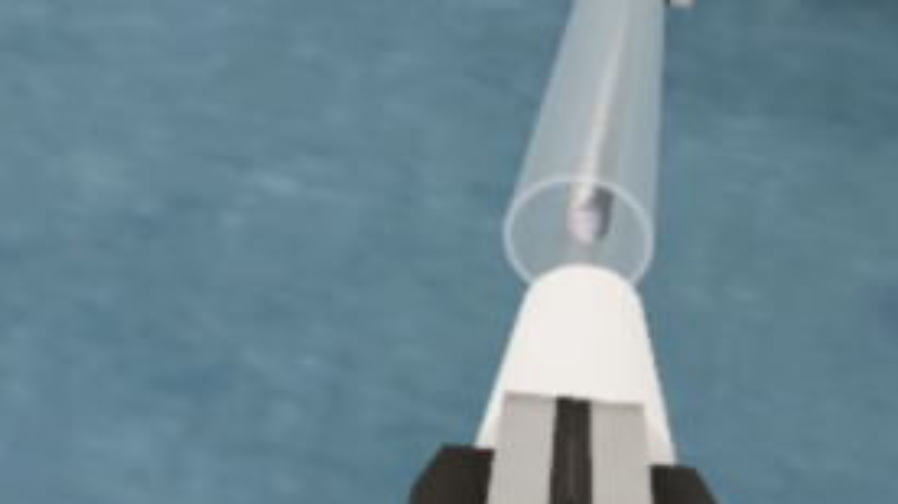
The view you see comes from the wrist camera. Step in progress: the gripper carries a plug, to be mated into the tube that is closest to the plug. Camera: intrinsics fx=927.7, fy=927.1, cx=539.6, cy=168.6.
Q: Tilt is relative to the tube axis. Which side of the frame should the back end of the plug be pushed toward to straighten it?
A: Left
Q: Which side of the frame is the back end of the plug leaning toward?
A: Right
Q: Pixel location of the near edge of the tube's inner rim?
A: (586, 184)
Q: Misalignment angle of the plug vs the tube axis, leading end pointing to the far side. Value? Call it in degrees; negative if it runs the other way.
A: -2
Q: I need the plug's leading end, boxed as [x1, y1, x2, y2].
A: [522, 261, 642, 355]
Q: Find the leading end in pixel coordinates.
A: (582, 309)
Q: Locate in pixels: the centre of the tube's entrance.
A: (577, 242)
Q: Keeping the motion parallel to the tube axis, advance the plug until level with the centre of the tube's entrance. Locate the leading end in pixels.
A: (590, 255)
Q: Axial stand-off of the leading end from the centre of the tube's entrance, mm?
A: 12.6 mm
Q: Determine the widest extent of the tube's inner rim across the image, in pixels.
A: 132 px
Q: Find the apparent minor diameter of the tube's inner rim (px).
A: 112 px
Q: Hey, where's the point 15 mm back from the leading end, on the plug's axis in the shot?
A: (577, 393)
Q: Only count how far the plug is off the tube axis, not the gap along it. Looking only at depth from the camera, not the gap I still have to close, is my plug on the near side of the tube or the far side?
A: It's on the far side.
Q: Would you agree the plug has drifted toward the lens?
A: No
